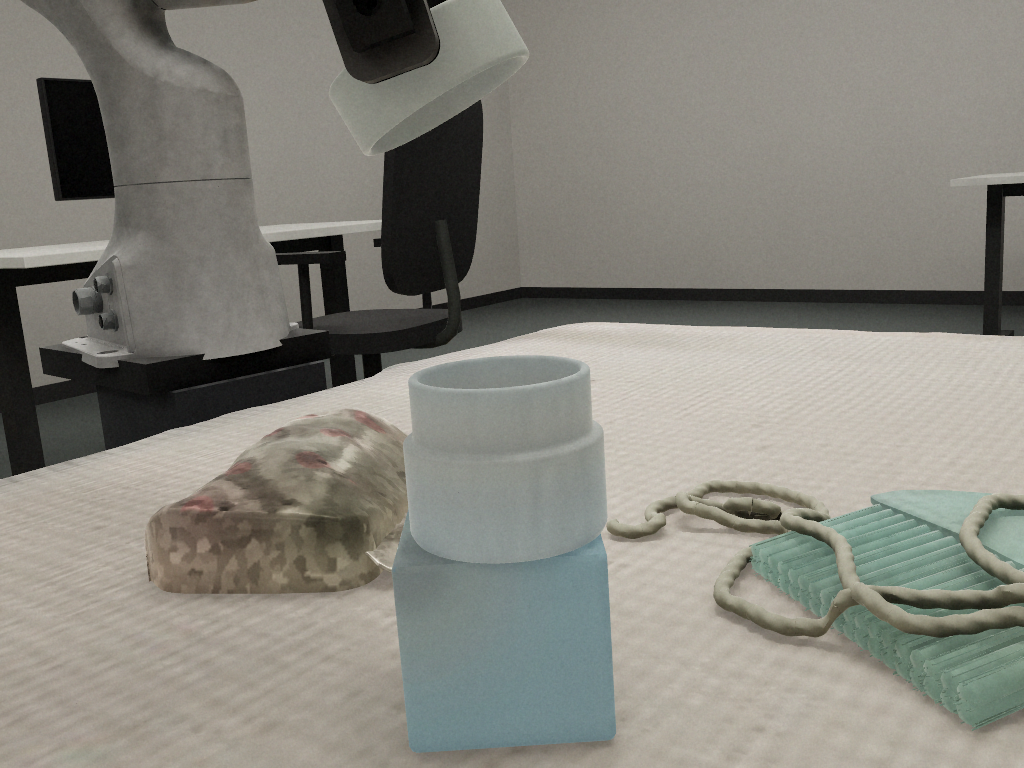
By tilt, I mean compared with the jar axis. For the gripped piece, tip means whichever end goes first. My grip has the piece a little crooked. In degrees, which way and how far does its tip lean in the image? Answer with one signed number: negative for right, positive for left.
-26.8°

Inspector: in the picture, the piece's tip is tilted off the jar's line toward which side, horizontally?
Right

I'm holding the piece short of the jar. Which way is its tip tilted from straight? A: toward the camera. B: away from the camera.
A

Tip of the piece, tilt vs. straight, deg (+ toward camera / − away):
3.3°

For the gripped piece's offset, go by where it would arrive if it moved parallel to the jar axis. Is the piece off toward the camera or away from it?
away

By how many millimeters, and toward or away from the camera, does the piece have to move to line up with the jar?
26 mm toward the camera.

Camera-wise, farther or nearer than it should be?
Farther

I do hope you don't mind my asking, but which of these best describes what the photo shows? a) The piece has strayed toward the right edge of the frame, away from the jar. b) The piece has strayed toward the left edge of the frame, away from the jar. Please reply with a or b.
b

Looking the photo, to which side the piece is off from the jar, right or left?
Left

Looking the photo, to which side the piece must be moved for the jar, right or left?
Right
